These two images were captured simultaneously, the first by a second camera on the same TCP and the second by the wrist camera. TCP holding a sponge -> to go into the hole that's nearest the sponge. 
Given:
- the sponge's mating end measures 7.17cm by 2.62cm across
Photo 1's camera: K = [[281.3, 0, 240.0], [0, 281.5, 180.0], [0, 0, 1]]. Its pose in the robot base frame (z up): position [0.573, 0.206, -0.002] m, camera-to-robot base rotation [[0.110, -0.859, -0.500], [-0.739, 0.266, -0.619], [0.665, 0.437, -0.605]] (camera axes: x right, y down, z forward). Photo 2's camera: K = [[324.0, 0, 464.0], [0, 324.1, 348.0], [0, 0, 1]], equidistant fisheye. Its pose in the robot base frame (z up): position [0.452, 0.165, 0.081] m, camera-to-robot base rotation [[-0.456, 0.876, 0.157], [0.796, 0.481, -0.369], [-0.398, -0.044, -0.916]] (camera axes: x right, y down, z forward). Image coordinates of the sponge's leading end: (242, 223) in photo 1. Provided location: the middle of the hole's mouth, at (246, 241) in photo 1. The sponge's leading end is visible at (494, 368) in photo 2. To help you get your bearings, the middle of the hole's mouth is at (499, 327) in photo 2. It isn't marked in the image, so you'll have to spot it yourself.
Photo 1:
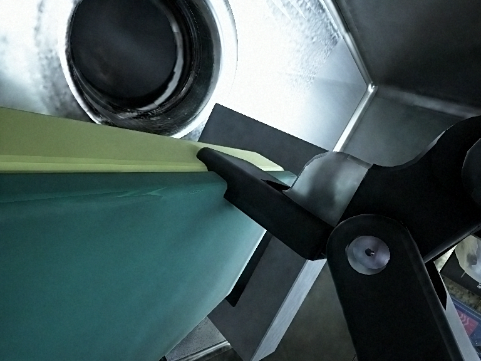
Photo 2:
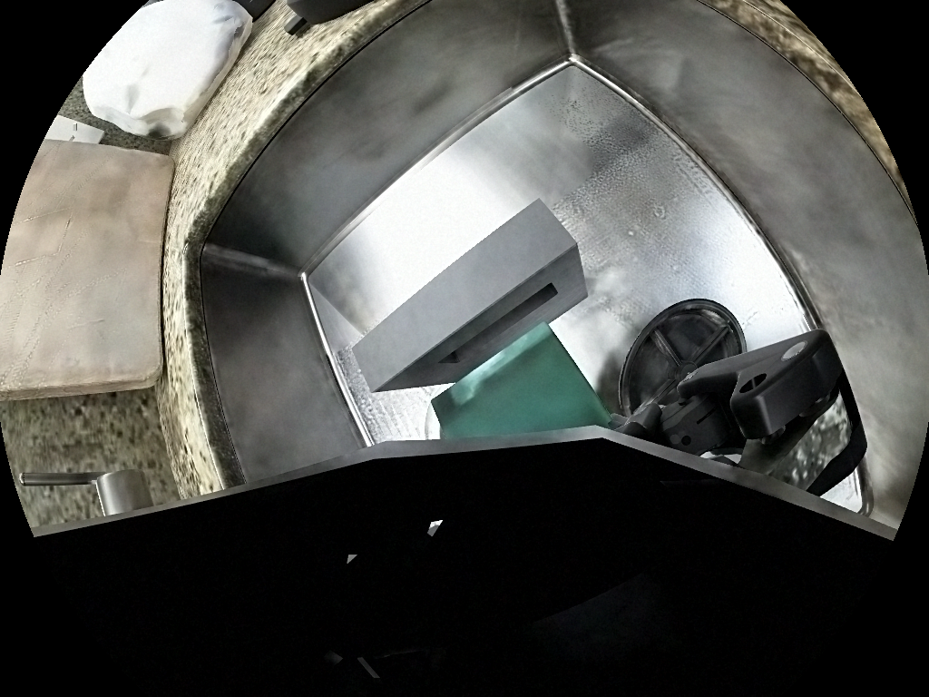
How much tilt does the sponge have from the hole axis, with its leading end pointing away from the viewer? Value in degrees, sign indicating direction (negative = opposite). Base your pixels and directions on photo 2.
19
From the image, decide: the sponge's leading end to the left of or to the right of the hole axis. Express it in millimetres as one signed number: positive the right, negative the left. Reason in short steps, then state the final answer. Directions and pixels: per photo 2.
Leading end at (494, 368), hole at (499, 327)
Gap along the axis ≈ 17.9 mm
Pushed straight in, it lands at (477, 340)
Its miss has a component of 25.5 px to the left
Scale that way ≈ 1.88 px/mm
Offset = 25.5 / 1.88 = 13.6 mm
Final answer: -13.6
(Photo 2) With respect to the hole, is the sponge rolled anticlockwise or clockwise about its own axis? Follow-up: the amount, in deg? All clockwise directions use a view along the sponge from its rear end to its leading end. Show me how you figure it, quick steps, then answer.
Across its leading end, its midline runs from (442, 404) to (550, 328)
Matched to the hole, that would run from (444, 405) to (549, 327)
So it's rolled about 3° clockwise
Final answer: clockwise, 3°
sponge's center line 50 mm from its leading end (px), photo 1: (189, 248)
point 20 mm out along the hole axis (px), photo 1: (224, 241)
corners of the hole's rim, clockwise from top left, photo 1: (257, 176), (293, 197), (234, 308), (206, 278)
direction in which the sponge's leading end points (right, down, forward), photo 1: [0.38, -0.03, 0.93]
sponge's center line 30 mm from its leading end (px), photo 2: (520, 417)
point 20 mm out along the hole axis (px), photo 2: (519, 358)
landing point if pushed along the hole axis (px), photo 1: (261, 225)
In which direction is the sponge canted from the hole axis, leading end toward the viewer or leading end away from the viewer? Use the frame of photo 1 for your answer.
away
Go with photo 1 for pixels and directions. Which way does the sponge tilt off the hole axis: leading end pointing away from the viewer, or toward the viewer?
away
